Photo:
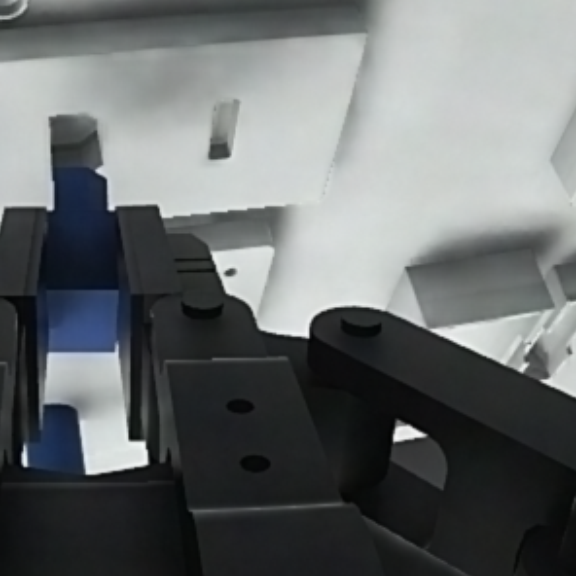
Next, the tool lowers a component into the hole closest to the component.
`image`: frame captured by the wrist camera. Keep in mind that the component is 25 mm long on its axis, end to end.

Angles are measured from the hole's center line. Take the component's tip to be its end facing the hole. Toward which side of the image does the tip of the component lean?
Right

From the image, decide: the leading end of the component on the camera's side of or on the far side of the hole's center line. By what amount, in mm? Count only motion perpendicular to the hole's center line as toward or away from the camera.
camera's side, 5 mm

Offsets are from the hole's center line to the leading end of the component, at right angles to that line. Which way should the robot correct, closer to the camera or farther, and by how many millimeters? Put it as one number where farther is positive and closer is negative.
+5 mm
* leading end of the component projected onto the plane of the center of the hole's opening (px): (69, 130)
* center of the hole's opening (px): (77, 147)
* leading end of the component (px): (79, 198)
